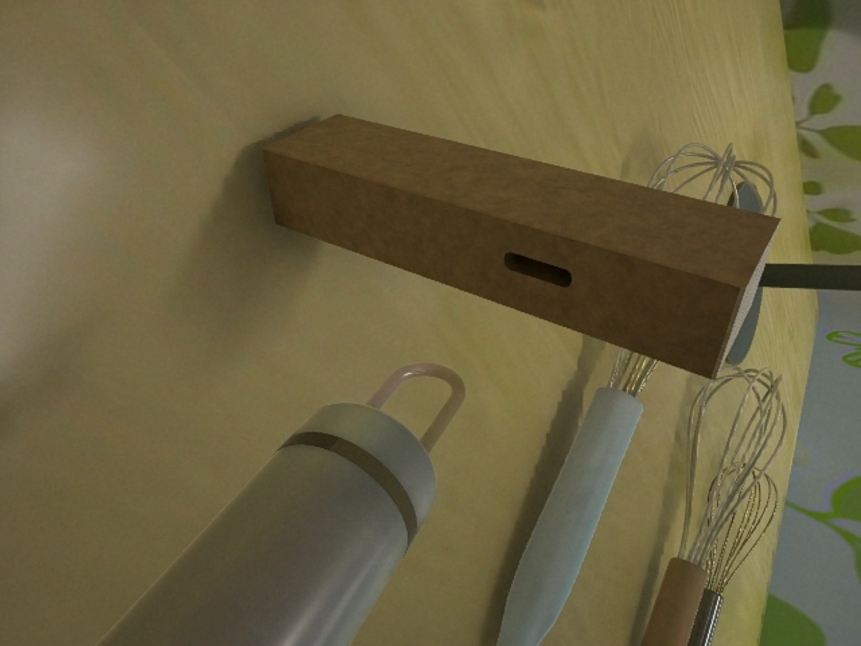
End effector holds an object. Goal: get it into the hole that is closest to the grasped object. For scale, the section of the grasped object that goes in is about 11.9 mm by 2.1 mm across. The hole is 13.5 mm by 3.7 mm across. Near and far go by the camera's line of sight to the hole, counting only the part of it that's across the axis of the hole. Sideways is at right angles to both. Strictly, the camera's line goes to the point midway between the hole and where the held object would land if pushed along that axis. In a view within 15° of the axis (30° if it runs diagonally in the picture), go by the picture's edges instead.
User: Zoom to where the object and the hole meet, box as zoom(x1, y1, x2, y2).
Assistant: zoom(240, 200, 610, 570)
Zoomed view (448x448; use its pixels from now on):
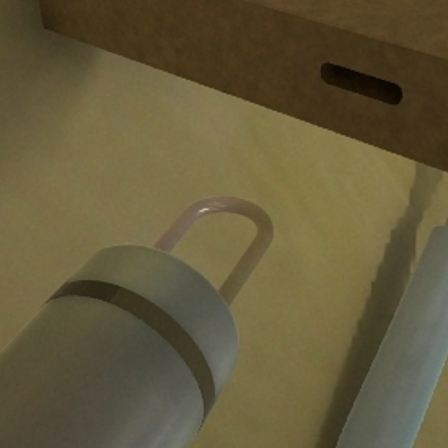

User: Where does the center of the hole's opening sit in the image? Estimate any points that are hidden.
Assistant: (360, 83)

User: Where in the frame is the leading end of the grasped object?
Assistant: (245, 201)

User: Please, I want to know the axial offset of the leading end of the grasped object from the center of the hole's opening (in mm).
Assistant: 29.9 mm

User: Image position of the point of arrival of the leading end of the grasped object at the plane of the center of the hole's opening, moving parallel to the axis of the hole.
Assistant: (354, 91)

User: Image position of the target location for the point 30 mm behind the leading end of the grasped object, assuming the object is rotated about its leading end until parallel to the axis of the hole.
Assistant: (79, 368)

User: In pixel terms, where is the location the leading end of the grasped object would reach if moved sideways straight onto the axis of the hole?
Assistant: (250, 194)

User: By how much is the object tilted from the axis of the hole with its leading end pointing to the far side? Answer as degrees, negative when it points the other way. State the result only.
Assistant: 7

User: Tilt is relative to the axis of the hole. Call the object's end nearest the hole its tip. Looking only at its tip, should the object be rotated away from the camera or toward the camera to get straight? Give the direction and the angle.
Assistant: Toward the camera, 7°

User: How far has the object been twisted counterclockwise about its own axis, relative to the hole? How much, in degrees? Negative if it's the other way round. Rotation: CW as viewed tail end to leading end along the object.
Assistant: 0

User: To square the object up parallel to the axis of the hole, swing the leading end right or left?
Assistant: Right

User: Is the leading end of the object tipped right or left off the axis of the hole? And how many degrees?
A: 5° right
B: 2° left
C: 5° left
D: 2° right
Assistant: C

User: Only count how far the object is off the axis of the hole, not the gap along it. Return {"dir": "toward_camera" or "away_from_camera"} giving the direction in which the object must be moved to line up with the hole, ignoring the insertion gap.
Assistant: {"dir": "toward_camera"}

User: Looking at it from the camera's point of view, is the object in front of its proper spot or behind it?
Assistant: behind

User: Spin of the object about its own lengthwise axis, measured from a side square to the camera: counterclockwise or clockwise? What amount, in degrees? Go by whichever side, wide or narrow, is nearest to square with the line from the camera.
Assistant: Counterclockwise, 27°

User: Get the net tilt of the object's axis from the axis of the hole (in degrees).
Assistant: 9°
